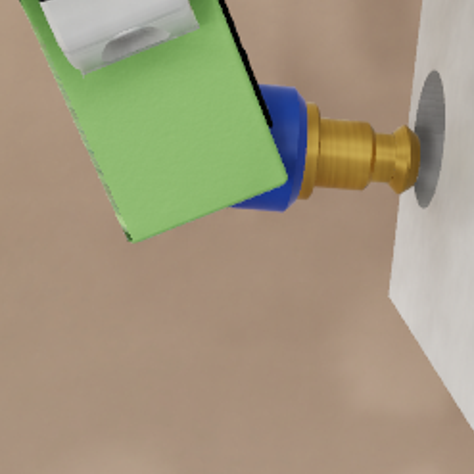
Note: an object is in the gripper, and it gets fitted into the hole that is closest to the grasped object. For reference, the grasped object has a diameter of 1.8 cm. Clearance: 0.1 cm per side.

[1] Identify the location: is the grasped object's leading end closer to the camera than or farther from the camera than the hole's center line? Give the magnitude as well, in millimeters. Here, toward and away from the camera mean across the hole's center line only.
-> Farther, 1 mm
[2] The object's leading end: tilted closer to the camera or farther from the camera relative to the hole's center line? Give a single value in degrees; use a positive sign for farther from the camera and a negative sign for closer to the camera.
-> +1.4
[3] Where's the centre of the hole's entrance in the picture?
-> (428, 139)
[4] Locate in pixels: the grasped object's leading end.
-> (414, 160)
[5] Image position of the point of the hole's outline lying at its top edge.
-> (433, 69)
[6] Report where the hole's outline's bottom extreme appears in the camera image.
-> (422, 208)
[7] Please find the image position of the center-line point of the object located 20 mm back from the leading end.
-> (277, 148)
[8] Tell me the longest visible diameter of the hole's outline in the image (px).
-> 139 px
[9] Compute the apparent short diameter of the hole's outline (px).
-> 31 px
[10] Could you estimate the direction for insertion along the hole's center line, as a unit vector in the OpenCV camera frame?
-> [1.00, 0.08, 0.05]
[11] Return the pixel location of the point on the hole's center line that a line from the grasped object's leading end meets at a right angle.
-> (418, 138)
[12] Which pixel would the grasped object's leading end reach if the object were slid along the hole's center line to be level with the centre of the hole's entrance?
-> (424, 161)
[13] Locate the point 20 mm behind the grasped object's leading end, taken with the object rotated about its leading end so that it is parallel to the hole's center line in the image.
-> (276, 150)
